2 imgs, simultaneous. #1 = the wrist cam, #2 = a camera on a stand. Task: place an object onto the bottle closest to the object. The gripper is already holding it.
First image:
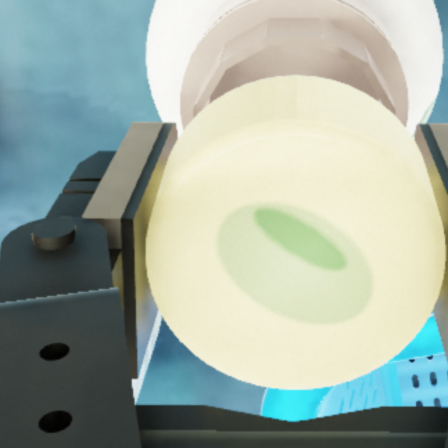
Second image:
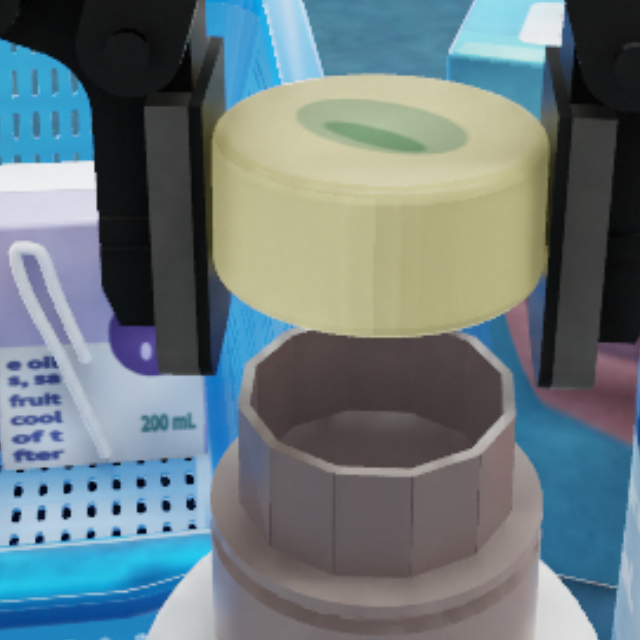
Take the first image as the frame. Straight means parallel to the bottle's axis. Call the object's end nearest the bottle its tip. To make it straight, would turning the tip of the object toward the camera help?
No

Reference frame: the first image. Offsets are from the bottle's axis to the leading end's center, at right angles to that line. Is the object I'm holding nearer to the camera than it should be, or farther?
It's farther than it should be.

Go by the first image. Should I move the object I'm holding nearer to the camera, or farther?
I should move it nearer.

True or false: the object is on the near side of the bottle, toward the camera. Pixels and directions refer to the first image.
False
